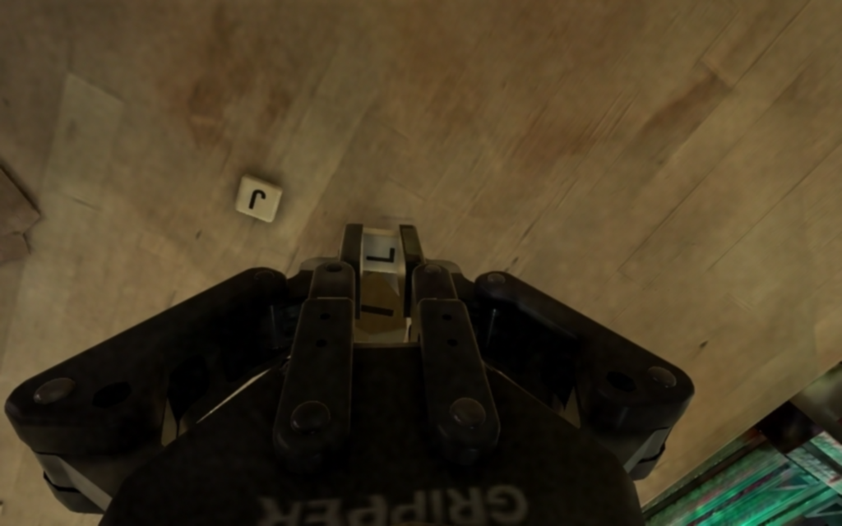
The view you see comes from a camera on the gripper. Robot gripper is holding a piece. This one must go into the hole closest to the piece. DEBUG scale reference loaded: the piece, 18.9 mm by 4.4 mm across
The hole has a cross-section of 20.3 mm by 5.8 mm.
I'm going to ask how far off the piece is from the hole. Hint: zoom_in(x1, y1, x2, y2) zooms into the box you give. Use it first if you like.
zoom_in(280, 190, 430, 340)
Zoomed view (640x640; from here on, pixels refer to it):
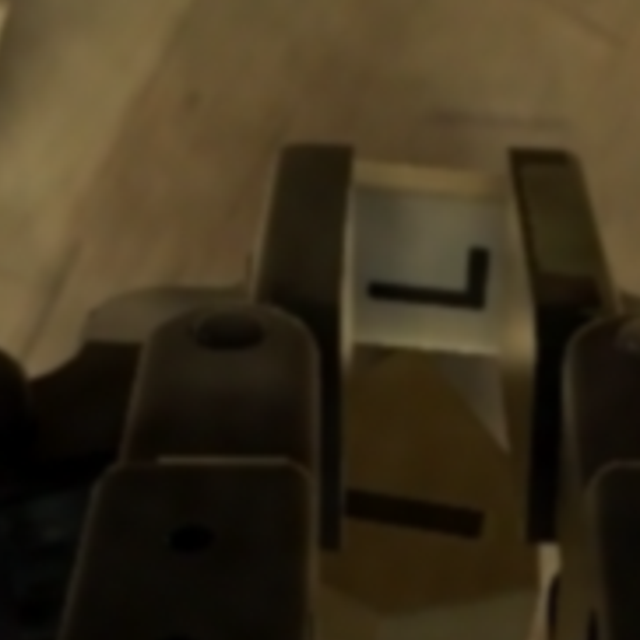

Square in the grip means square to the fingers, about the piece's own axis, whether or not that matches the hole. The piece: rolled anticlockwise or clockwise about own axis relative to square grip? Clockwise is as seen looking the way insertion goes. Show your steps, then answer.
Across its leading end, its midline runs from (336,330) to (524,347)
Square in the fingers, that would run from (335,337) to (524,341)
So it's rolled about 7° clockwise
Answer: clockwise

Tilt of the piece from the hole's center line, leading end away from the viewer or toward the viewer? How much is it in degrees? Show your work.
If it were straight, the piece would be seen about 63° from end-on
It's seen about 53° from end-on
Its back end leans 63 - 53 = 10° toward the viewer, so its leading end points away from the viewer
Answer: 10° away

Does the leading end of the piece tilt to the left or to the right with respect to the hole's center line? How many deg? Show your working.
Leading end at (430,339)
10 mm back along its center line: (433,257)
If it were straight, that would be at (449,250)
The difference has a component of 13.8 px to the left
At about 10.34 px/mm, that's 13.8 / 10.34 = 1.3 mm
Its back end leans asin(1.3 / 10) = 7° that way, so its leading end points to the right
Answer: 7° right

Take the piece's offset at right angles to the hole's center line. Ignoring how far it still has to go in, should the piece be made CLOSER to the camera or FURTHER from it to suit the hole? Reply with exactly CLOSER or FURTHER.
FURTHER

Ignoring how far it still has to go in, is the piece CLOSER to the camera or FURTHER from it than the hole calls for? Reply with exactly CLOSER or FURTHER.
CLOSER

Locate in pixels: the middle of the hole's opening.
(393,510)

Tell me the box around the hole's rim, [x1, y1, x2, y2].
[297, 480, 485, 540]

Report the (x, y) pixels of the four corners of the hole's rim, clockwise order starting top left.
(303,480), (485,511), (484,540), (297,509)

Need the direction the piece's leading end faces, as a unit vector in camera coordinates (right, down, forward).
[-0.09, 0.80, 0.59]

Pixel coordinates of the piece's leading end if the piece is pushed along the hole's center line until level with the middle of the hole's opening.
(388,534)
